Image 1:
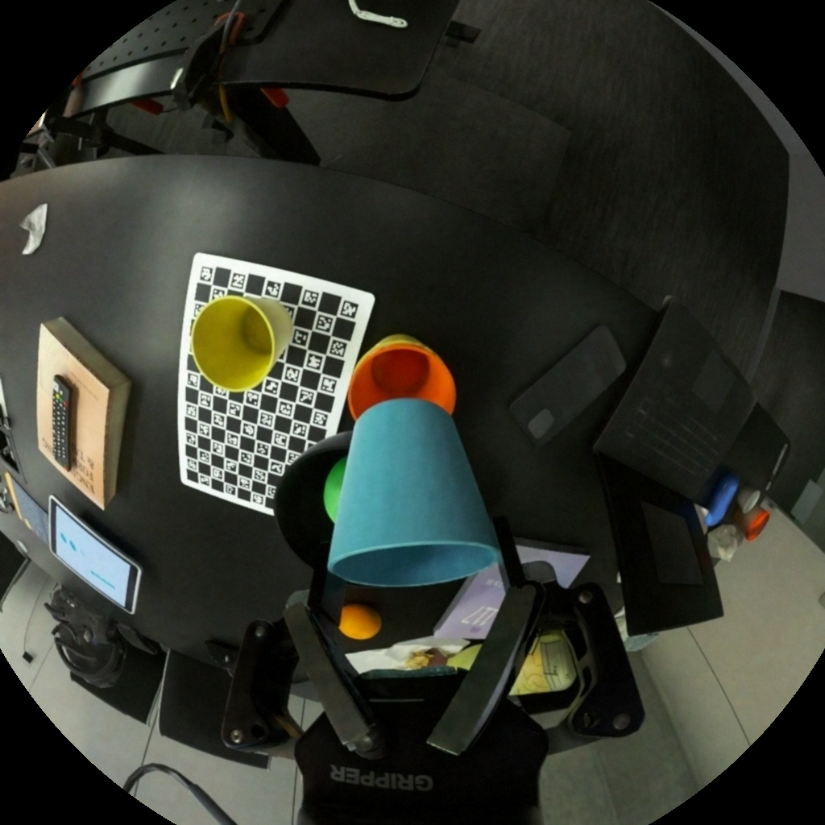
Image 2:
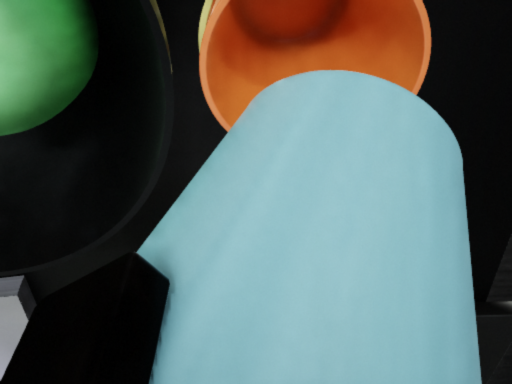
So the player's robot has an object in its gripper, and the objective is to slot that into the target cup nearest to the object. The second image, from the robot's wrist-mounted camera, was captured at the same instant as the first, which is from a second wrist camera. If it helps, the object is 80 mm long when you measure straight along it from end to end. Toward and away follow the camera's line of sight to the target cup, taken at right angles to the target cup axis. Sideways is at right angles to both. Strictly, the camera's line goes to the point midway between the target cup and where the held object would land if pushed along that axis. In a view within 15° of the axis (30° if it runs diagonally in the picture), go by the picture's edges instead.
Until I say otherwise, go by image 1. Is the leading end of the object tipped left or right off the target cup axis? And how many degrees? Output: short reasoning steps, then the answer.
Leading end at (404, 430)
50 mm back along its center line: (410, 510)
If it were straight, that would be at (407, 482)
The difference has a component of 1.3 px right
At about 2.14 px/mm, that's 1.3 / 2.14 = 0.6 mm
Its tail end leans asin(0.6 / 50) = 1° that way, so its leading end points left
So: 1° left

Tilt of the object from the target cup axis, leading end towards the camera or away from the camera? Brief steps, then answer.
Leading end at (404, 430)
50 mm back along its center line: (410, 510)
If it were straight, that would be at (407, 482)
The difference has a component of 34.2 px away from the camera
At about 1.65 px/mm, that's 34.2 / 1.65 = 20.7 mm
Its tail end leans asin(20.7 / 50) = 24° that way, so its leading end points towards the camera
So: towards
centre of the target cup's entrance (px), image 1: (402, 398)
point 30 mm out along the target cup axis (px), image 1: (403, 416)
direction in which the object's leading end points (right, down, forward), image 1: [-0.07, -0.75, 0.66]
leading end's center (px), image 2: (345, 158)
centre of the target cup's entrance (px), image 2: (315, 68)
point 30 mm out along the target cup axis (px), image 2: (331, 116)
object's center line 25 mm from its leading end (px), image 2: (322, 232)
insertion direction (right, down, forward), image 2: [-0.07, -0.64, 0.76]
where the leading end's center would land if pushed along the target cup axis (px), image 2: (315, 69)
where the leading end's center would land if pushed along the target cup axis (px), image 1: (402, 398)
